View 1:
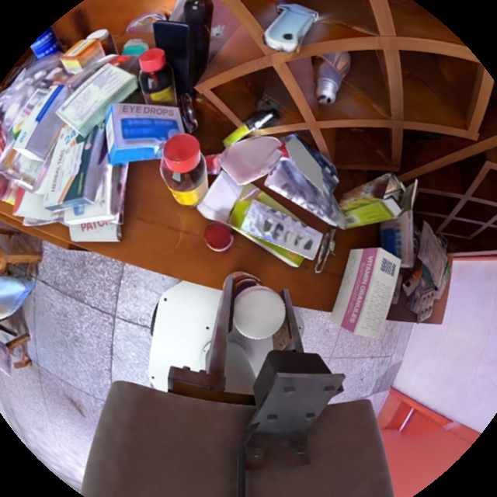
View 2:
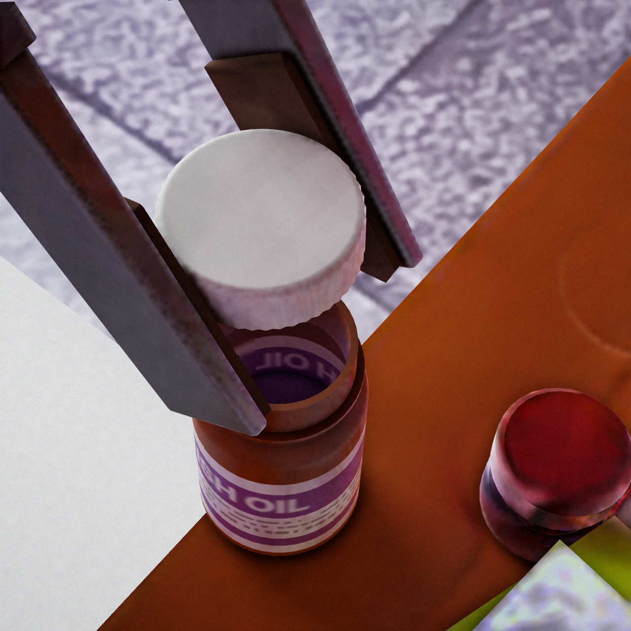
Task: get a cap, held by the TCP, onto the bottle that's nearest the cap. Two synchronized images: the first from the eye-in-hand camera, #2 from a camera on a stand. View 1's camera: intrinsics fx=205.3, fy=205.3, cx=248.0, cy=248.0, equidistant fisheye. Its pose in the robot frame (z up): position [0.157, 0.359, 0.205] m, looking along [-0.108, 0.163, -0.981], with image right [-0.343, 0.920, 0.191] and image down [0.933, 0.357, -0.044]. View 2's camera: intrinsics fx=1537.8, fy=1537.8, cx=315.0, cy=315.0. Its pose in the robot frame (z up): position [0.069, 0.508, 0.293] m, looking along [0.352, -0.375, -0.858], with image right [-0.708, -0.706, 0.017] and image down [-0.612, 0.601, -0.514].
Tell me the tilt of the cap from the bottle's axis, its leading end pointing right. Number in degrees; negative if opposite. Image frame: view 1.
1
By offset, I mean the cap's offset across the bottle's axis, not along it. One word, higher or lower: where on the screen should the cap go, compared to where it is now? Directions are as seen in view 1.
higher
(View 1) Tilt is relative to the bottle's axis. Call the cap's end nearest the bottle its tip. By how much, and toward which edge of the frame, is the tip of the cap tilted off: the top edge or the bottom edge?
2° toward the top edge
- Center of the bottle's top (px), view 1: (249, 297)
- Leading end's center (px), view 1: (257, 310)
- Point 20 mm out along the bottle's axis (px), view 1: (255, 302)
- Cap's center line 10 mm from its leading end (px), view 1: (260, 314)
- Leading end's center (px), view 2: (262, 243)
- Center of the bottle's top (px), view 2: (278, 340)
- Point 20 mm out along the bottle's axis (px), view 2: (278, 285)
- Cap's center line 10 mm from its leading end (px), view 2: (260, 210)
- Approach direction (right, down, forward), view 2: [-0.02, 0.51, 0.86]
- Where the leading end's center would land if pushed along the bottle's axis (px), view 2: (264, 330)
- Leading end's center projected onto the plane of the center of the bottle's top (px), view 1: (248, 301)
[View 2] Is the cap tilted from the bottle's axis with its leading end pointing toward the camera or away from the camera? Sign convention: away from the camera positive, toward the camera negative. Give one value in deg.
-2
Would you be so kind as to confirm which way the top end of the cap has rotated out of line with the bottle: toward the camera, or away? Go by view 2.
Away
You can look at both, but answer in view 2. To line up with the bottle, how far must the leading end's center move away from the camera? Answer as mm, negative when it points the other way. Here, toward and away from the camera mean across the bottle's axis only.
-2
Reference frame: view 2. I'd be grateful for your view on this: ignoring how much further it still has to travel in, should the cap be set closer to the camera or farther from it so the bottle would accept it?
closer
